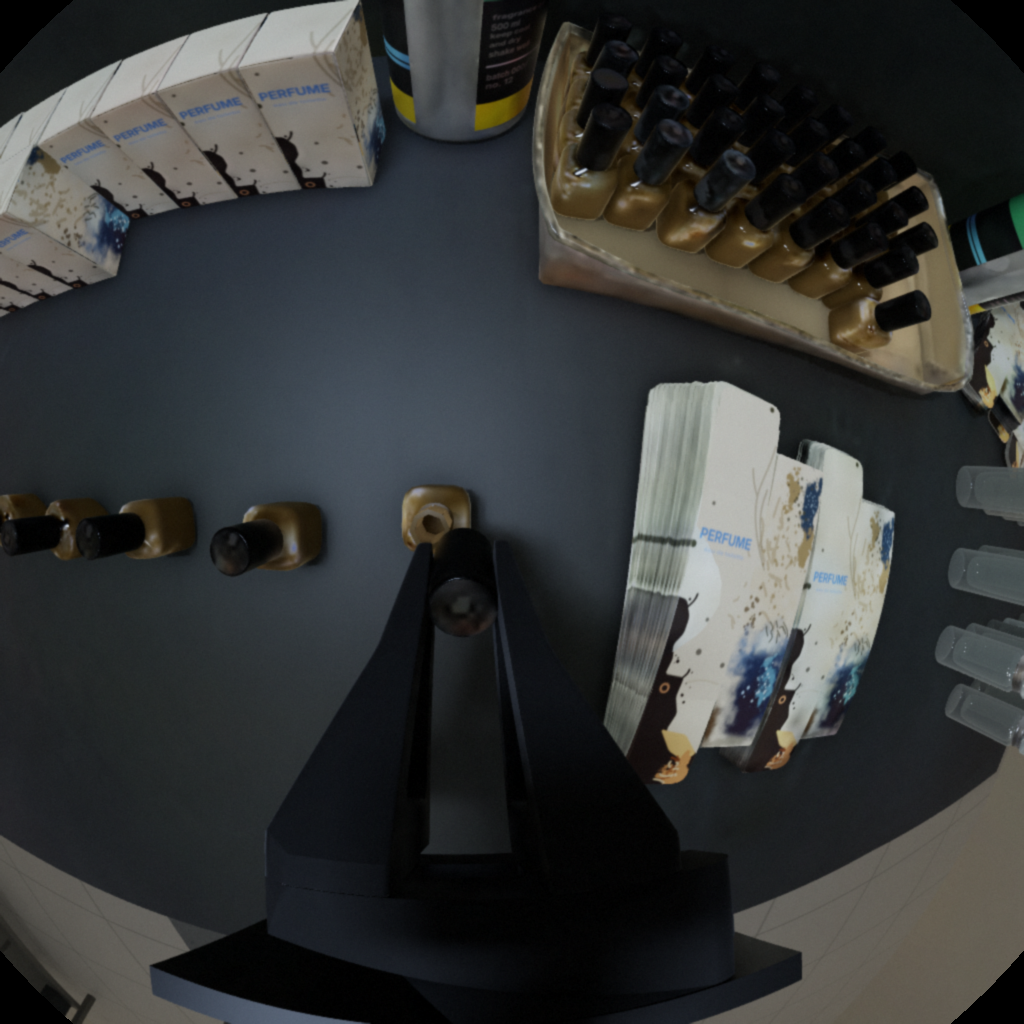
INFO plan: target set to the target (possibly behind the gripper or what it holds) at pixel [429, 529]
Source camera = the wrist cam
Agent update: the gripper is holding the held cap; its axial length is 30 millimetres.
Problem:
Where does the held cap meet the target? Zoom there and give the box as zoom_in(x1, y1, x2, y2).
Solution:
zoom_in(380, 440, 560, 620)
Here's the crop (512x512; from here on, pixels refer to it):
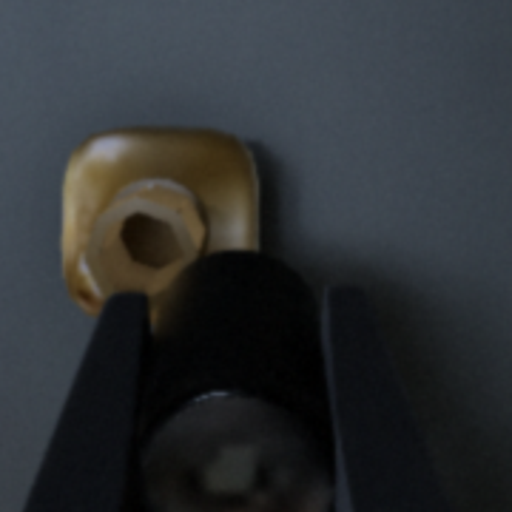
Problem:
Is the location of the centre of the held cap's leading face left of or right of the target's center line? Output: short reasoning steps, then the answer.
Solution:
Leading end at [238, 323], target at [139, 255]
Gap along the axis ≈ 10.7 mm
Pushed straight on, it lands at [238, 307]
Its miss has a component of 98.0 px right
Scale that way ≈ 9.71 px/mm
Offset = 98.0 / 9.71 = 10.1 mm
So: right
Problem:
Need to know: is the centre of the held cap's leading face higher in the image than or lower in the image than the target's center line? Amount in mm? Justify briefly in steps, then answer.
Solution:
Leading end at [238, 323], target at [139, 255]
Gap along the axis ≈ 10.7 mm
Pushed straight on, it lands at [238, 307]
Its miss has a component of 52.3 px down in the image
Scale that way ≈ 9.66 px/mm
Offset = 52.3 / 9.66 = 5.4 mm
So: lower, 5.4 mm
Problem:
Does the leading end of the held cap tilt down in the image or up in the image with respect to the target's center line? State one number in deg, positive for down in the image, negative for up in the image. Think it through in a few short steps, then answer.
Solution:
Leading end at [238, 323]
20 mm back along its center line: [237, 420]
If it were straight, that would be at [237, 363]
The difference has a component of 59.2 px down in the image
At about 12.11 px/mm, that's 59.2 / 12.11 = 4.9 mm
Its rear end leans asin(4.9 / 20) = 14° that way, so its leading end points up in the image
So: -14
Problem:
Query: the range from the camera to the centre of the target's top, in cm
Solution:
13.6 cm
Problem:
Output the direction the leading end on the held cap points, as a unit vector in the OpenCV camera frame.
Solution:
[-0.09, -0.31, 0.95]
